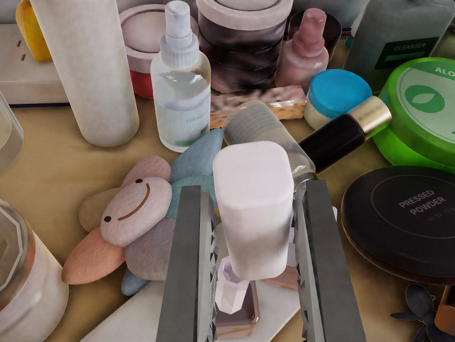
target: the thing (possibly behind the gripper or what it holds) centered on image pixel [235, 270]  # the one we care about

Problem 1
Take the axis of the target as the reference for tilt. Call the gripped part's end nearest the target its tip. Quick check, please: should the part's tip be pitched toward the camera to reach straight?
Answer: Yes

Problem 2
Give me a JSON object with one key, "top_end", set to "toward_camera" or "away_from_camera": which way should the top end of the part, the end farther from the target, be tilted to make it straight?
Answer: {"top_end": "away_from_camera"}

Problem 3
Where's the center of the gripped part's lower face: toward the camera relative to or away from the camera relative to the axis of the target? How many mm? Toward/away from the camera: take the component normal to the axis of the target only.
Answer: Toward, 9.9 mm

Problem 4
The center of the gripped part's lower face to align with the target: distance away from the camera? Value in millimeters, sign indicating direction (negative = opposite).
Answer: 9.9

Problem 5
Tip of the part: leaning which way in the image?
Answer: Right

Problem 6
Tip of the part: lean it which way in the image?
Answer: Left

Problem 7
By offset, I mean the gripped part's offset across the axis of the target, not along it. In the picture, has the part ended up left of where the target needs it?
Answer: No

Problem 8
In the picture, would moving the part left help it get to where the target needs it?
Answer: Yes

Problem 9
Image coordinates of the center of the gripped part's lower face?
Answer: [257, 253]

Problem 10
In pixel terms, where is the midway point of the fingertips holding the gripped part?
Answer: [253, 204]

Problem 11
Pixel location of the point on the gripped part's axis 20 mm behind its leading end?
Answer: [255, 222]

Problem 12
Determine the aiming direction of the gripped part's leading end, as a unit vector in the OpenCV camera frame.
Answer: [0.09, 0.56, 0.82]

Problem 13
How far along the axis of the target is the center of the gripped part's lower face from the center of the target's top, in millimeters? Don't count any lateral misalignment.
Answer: 43.6 mm

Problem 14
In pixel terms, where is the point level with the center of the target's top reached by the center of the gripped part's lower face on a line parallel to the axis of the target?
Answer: [244, 297]

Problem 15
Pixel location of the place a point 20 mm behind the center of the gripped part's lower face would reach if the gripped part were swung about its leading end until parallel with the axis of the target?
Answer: [266, 222]
